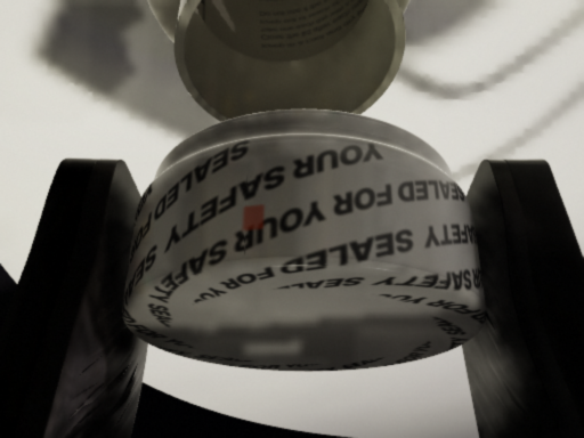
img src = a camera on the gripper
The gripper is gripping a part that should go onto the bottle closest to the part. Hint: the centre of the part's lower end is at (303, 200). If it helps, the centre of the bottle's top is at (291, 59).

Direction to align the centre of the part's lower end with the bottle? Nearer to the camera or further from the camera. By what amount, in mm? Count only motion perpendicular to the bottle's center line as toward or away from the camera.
nearer, 4.6 mm
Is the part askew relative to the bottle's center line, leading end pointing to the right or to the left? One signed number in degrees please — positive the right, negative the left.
6
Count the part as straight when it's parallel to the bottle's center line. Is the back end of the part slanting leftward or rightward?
It slants leftward.
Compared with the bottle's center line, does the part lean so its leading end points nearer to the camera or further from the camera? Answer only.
nearer
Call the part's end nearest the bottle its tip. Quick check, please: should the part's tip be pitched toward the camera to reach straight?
No
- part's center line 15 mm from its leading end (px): (302, 314)
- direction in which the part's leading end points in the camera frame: [0.01, -0.89, 0.46]
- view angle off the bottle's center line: 39°
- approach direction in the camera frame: [-0.08, -0.82, 0.56]
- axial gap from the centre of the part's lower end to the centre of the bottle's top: 21.7 mm
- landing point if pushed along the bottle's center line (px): (290, 84)
